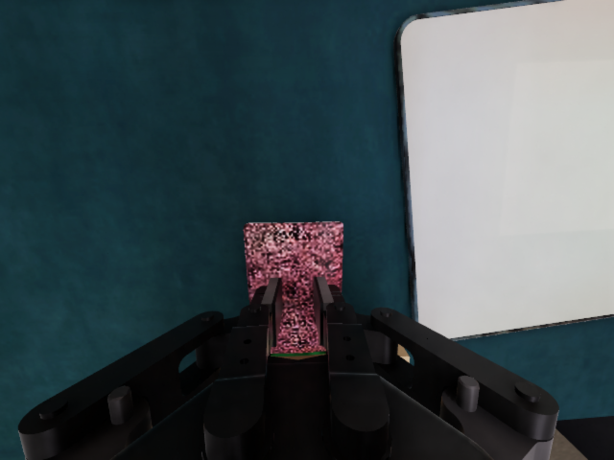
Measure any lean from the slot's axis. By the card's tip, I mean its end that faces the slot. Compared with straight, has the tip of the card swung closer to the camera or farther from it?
farther
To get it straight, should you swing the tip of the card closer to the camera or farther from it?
closer
